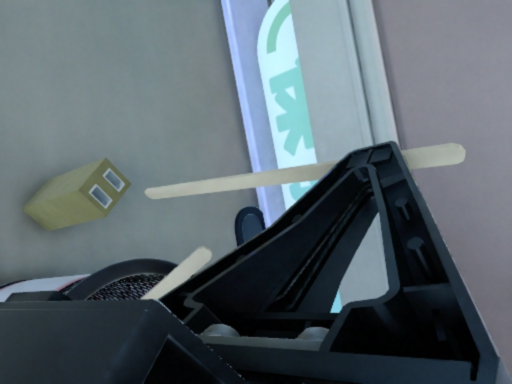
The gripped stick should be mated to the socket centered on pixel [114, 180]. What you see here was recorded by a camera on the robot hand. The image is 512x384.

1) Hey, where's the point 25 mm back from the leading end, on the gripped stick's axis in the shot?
(179, 190)
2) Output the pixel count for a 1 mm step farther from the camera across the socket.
1.9
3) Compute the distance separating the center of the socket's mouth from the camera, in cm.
20.6 cm
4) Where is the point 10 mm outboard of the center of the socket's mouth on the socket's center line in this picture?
(126, 175)
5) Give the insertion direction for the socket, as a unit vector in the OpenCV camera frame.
[-0.78, 0.17, 0.61]
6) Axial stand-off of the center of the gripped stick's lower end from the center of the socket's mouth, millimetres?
9 mm
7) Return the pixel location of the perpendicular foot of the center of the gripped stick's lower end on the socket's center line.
(125, 176)
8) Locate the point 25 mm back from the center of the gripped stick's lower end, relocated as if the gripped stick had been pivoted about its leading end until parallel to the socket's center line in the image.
(183, 184)
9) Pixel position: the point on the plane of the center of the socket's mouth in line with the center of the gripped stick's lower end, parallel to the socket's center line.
(136, 197)
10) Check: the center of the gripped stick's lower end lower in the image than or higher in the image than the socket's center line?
Lower
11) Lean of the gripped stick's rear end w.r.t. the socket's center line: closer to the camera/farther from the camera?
Closer
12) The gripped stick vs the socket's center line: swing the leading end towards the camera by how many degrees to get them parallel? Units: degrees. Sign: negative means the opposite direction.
+6
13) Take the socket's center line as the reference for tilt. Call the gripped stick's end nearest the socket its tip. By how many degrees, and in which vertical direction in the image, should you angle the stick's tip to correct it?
4° down
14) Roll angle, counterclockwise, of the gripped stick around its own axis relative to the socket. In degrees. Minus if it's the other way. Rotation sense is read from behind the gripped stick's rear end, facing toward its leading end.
0
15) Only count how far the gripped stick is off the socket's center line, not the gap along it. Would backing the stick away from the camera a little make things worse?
Yes
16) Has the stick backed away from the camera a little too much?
Yes
